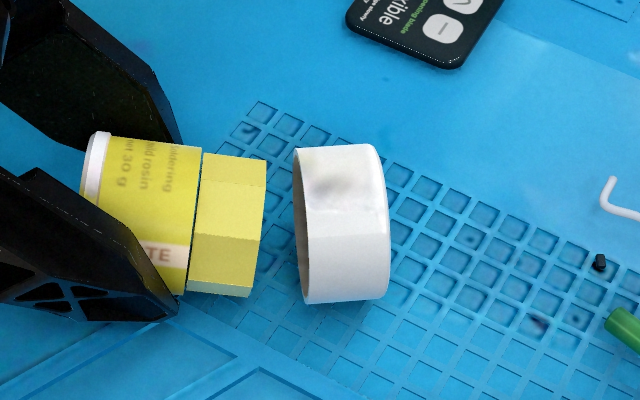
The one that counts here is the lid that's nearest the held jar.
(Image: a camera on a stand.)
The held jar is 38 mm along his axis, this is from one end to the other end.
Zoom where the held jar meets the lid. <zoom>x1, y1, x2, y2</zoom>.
<zoom>60, 50, 350, 340</zoom>
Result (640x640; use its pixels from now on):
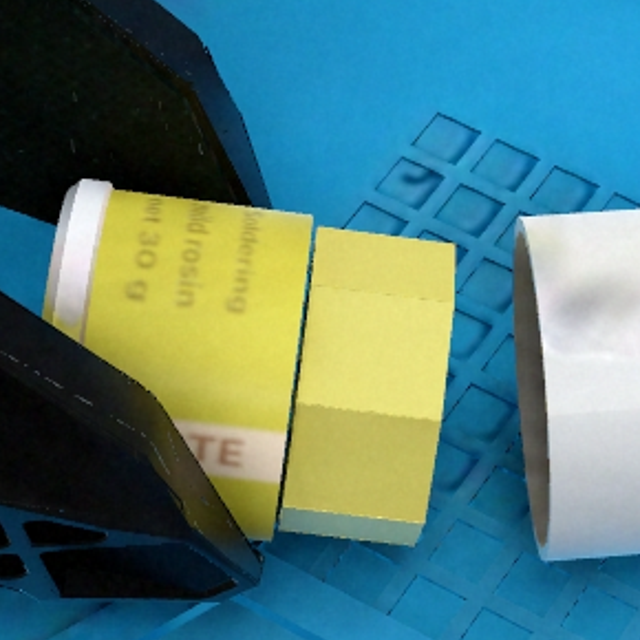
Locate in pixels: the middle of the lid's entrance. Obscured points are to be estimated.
[530, 389]
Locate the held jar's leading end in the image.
[435, 396]
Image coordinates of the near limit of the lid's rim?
[545, 388]
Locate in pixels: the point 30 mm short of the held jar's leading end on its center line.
[133, 358]
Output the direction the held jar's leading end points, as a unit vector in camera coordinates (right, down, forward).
[0.99, 0.13, 0.10]
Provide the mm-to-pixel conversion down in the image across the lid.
10.0
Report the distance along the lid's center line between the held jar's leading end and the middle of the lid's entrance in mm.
9.6 mm
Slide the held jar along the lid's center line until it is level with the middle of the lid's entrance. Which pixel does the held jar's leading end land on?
[530, 389]
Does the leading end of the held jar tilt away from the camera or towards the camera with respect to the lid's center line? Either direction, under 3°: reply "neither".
neither
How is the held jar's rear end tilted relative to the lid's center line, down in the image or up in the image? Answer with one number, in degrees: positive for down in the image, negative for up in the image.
-11
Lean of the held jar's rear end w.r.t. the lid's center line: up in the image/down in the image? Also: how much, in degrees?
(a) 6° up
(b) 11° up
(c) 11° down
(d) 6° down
b
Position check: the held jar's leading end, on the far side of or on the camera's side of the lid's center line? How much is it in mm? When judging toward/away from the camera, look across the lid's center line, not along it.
Hard to tell from this view: probably between 6.0 mm to the camera's side and 6.0 mm to the far side. I'd look again from closer, or from another side.
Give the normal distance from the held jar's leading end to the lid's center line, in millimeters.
0.1 mm
